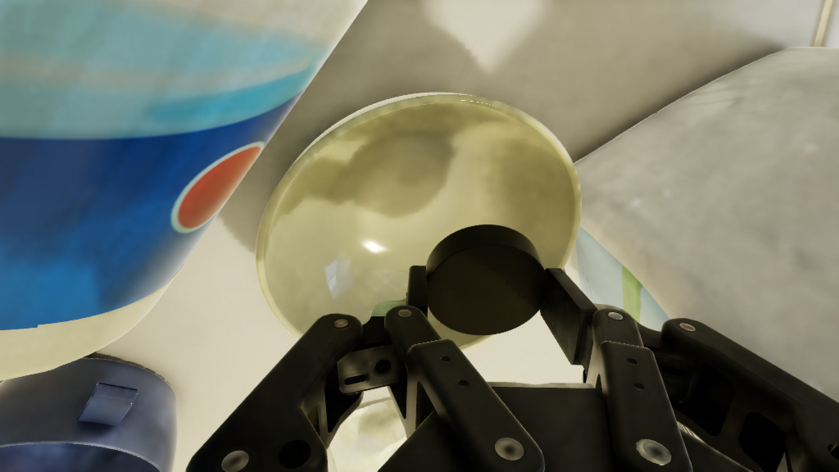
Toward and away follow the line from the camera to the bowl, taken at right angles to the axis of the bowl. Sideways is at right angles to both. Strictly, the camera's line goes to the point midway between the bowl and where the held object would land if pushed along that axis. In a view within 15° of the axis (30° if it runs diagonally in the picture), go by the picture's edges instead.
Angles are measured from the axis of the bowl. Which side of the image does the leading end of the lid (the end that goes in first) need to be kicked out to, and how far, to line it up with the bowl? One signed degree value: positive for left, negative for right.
12°

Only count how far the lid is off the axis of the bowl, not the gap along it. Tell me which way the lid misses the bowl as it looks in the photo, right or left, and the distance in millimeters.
Right, 18 millimeters

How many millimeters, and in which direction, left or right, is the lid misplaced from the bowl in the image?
18 mm, right

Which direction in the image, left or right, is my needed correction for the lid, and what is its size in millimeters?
Left, 18 mm

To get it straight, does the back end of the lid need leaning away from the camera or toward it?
Away from the camera

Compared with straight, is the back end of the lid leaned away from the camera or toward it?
Toward the camera

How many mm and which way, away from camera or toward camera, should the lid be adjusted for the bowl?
10 mm toward the camera.
